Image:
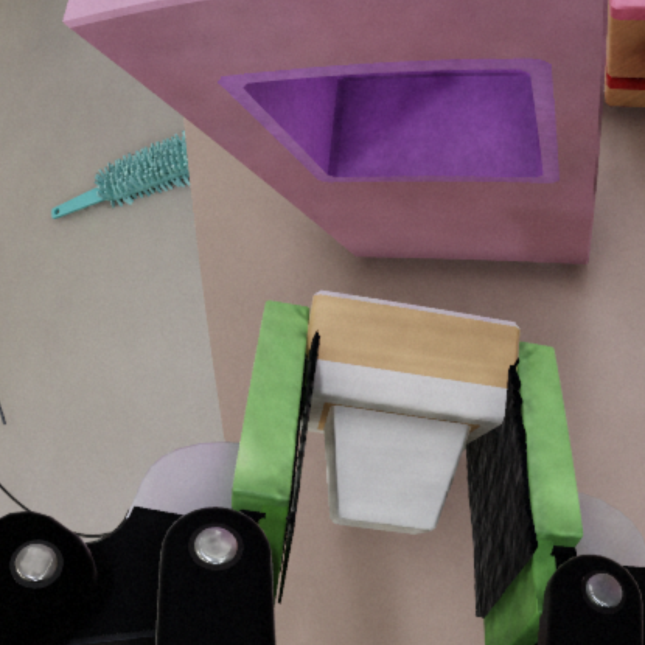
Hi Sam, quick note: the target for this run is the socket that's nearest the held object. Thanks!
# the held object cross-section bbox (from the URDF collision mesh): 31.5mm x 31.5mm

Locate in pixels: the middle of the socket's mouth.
(409, 132)
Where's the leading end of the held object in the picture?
(403, 335)
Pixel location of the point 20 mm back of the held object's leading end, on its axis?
(389, 453)
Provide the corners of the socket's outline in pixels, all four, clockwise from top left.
(238, 84), (529, 69), (543, 177), (329, 177)
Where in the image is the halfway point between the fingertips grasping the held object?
(400, 373)
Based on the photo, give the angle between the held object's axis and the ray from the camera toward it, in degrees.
71.6
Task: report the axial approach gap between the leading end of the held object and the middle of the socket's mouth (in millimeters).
27.2
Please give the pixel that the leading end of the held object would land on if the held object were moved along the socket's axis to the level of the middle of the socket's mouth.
(415, 181)
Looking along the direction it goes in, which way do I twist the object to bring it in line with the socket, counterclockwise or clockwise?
Twist it 21.2° counterclockwise.
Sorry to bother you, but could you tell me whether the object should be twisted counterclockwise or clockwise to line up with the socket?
Counterclockwise
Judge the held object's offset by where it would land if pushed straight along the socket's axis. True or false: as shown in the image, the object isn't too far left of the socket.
True
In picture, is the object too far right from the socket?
Yes
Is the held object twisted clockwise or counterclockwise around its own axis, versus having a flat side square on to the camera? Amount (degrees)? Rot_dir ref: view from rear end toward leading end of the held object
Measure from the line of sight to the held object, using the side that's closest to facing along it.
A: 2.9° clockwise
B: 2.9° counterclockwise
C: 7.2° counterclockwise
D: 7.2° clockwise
D
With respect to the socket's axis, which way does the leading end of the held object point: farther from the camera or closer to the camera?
Farther
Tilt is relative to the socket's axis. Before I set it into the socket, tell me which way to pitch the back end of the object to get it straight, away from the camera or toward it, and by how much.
Away from the camera by 11.4°
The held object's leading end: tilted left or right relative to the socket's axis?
Right
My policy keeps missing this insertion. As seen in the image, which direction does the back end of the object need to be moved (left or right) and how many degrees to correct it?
Right, 2.2 degrees
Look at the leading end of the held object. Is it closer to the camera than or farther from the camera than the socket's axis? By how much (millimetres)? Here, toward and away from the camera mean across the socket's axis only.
21.5 mm farther
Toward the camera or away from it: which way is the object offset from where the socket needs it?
Away
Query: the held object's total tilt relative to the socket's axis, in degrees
11.6
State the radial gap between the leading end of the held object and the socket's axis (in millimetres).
21.5
